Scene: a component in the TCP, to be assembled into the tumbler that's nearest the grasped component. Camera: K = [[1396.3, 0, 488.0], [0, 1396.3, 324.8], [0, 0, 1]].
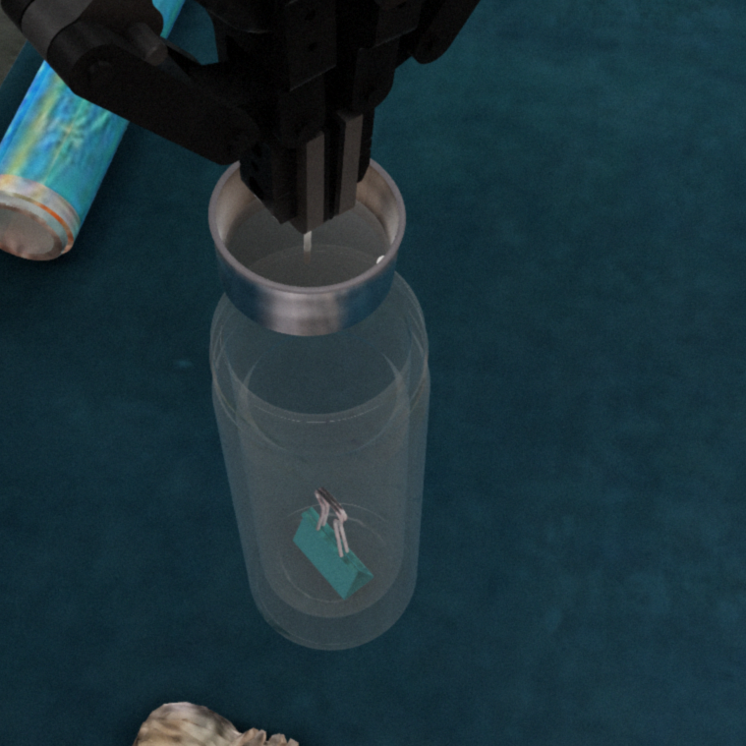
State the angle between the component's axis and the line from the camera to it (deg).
36°

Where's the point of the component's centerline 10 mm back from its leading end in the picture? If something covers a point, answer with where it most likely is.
(307,240)

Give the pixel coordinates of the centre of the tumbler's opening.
(318,330)

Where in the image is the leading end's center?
(306,262)

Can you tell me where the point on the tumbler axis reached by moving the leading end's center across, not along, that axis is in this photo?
(314,271)

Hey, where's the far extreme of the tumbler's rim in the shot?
(313,252)

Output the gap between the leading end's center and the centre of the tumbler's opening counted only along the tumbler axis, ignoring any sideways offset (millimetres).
30.1 mm

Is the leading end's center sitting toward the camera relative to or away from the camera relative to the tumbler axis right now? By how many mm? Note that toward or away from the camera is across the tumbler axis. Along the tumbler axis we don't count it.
Away, 2.9 mm

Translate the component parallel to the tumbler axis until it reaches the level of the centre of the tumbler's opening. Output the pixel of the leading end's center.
(311,321)

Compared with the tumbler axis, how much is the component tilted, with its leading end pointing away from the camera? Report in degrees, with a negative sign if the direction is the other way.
-2

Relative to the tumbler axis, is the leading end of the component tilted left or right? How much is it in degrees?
Left, 3°

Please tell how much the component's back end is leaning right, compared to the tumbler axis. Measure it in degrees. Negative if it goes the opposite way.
3
